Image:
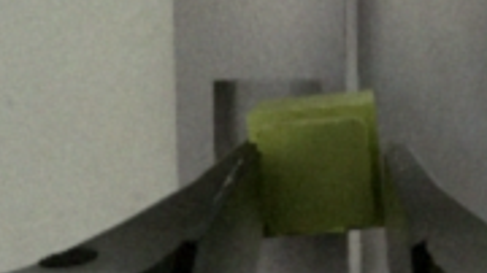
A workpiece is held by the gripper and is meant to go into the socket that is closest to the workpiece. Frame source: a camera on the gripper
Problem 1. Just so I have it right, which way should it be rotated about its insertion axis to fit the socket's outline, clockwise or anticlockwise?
Clockwise

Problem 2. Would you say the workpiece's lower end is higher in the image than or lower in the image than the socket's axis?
lower

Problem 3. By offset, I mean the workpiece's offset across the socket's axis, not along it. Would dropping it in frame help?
No

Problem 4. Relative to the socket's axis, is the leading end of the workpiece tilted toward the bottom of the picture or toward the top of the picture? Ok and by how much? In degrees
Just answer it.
up, 3°

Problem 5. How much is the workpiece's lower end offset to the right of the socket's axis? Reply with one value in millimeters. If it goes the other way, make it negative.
17

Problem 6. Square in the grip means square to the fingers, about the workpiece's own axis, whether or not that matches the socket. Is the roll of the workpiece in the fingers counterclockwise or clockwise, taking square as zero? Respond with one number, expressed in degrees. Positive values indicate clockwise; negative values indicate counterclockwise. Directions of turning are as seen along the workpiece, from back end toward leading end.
-5

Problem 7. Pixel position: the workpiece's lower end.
(320, 150)

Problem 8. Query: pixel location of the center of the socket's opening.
(267, 134)

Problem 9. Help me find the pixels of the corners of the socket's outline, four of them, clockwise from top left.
(212, 79), (321, 78), (323, 190), (215, 188)

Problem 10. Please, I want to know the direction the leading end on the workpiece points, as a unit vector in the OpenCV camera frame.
[-0.01, -0.08, 1.00]

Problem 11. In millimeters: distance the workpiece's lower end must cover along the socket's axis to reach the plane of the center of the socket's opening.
Hard to tell at this size: roughly 0 to 12 mm. A closer look would settle it.

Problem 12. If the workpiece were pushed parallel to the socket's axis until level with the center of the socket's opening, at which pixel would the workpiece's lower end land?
(324, 145)

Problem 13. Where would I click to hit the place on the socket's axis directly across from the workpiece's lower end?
(261, 139)
